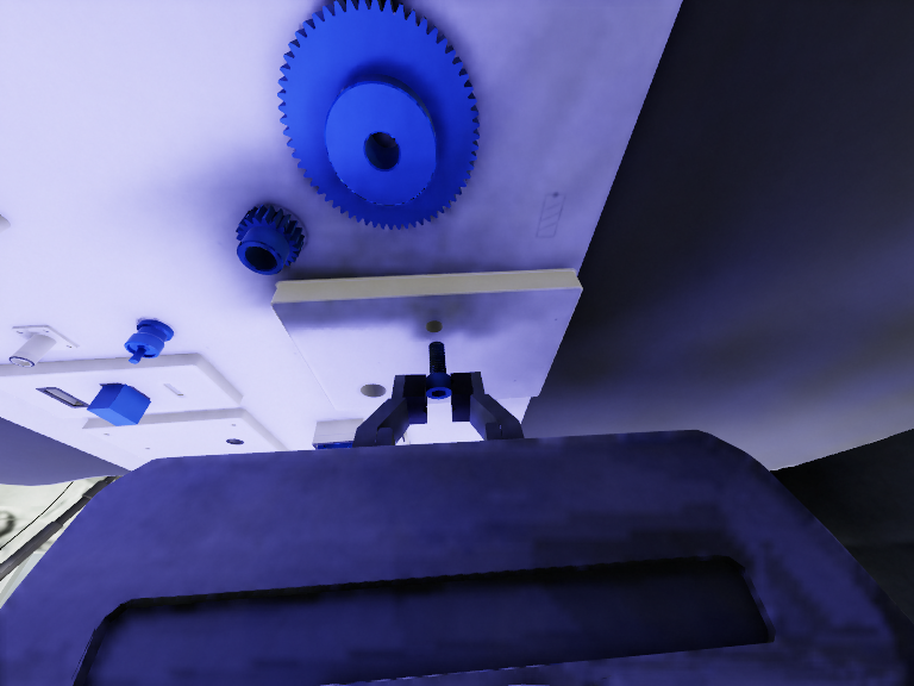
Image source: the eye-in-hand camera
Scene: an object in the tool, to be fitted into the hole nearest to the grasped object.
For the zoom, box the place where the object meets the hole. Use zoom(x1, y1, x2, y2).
zoom(390, 300, 510, 420)
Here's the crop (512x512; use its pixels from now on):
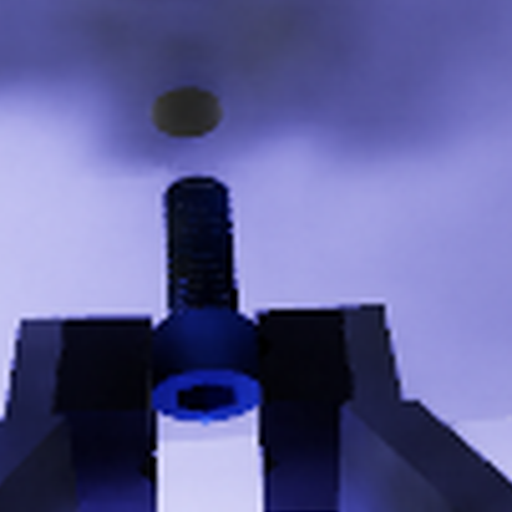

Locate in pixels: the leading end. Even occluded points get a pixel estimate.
(196, 192)

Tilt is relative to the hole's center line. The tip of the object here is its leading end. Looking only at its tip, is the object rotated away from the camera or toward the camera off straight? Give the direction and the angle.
Toward the camera, 4°

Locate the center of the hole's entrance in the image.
(187, 113)

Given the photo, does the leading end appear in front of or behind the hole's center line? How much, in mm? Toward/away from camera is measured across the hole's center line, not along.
Behind, 4 mm

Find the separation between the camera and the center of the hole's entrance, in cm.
16.4 cm

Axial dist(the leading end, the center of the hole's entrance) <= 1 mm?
No

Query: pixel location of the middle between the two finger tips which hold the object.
(205, 346)

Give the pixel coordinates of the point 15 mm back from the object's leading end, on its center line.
(201, 296)

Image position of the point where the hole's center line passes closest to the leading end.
(190, 169)

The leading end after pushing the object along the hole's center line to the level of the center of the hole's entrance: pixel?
(193, 137)

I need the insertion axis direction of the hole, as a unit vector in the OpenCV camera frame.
[-0.09, -0.76, 0.64]

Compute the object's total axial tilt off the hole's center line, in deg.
4 degrees
